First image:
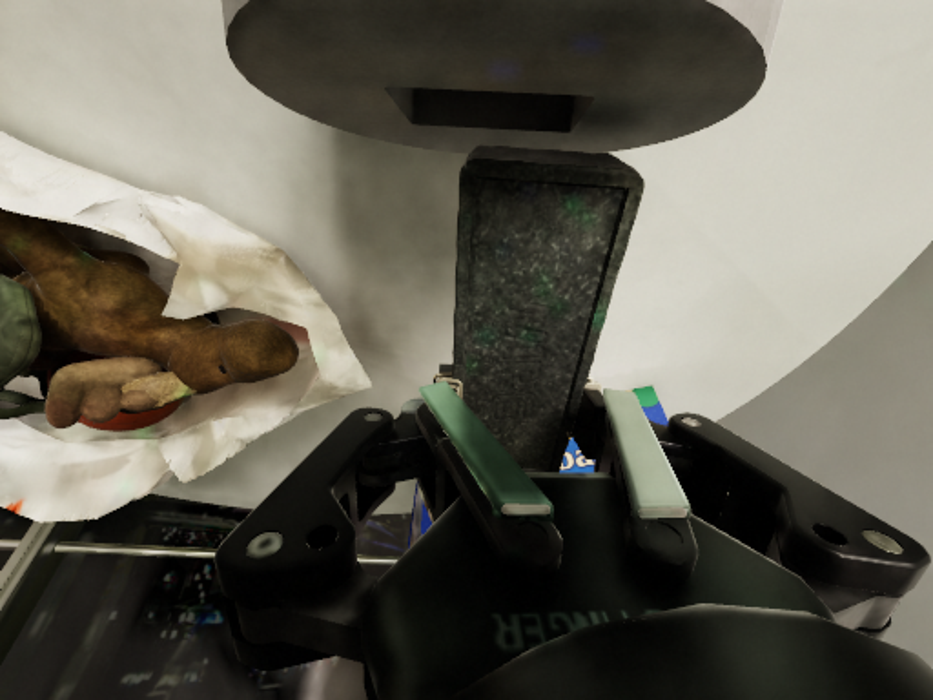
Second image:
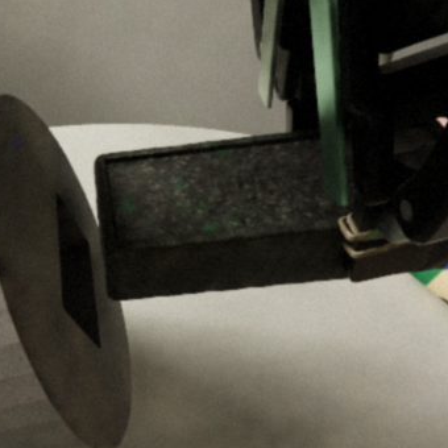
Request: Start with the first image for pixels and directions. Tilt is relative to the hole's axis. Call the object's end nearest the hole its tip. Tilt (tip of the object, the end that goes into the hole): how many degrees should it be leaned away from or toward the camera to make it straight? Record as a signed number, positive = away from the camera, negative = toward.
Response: 18°
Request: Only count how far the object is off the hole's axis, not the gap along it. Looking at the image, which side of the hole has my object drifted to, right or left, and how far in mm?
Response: Right, 17.8 mm
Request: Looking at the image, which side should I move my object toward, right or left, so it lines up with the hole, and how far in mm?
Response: Left, 17.8 mm
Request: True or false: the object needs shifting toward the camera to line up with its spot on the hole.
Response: True
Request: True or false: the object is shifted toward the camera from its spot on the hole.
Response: False
